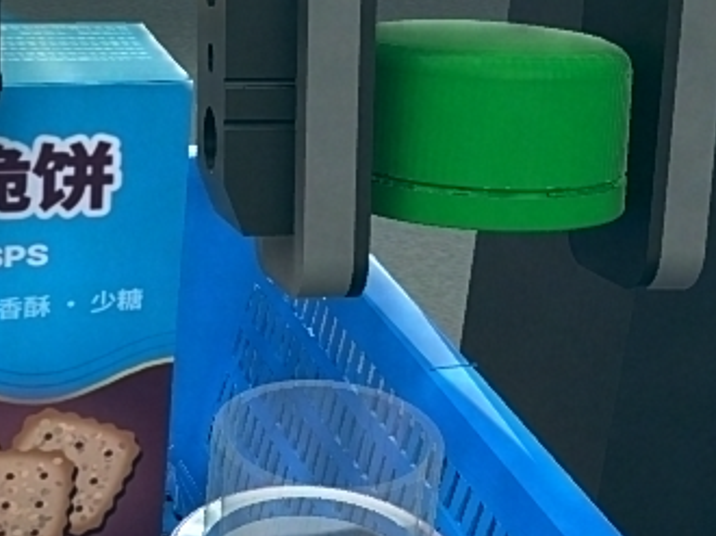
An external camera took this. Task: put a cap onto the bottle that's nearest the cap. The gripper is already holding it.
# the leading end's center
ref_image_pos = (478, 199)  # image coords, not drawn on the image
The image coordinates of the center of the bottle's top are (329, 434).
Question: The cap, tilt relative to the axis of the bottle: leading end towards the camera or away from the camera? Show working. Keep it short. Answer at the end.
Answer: Leading end at (478, 199)
10 mm back along its center line: (484, 105)
If it were straight, that would be at (491, 110)
The difference has a component of 5.7 px away from the camera
At about 3.16 px/mm, that's 5.7 / 3.16 = 1.8 mm
Its rear end leans asin(1.8 / 10) = 10° that way, so its leading end points towards the camera
Final answer: towards
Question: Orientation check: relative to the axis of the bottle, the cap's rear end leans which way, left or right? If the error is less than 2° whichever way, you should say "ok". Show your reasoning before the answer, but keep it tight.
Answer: Leading end at (478, 199)
10 mm back along its center line: (484, 105)
If it were straight, that would be at (491, 110)
The difference has a component of 6.8 px left
At about 9.68 px/mm, that's 6.8 / 9.68 = 0.7 mm
Its rear end leans asin(0.7 / 10) = 4° that way, so its leading end points right
Final answer: left
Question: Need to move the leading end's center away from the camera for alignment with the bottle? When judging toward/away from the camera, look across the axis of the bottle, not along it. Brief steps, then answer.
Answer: Leading end at (478, 199), bottle at (329, 434)
Gap along the axis ≈ 25.8 mm
Pushed straight on, it lands at (447, 413)
Its miss has a component of 35.5 px away from the camera
Scale that way ≈ 4.43 px/mm
Offset = 35.5 / 4.43 = 8.0 mm
Final answer: no
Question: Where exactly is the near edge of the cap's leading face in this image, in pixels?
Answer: (477, 230)
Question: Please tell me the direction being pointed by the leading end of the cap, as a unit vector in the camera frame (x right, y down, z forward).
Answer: [-0.07, 0.96, 0.27]
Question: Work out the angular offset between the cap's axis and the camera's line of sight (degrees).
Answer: 79
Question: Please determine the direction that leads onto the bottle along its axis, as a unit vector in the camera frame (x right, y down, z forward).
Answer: [-0.14, 0.89, 0.44]
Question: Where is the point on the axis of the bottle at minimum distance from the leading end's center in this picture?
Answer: (353, 213)
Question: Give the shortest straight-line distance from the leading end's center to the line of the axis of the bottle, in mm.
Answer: 14.9
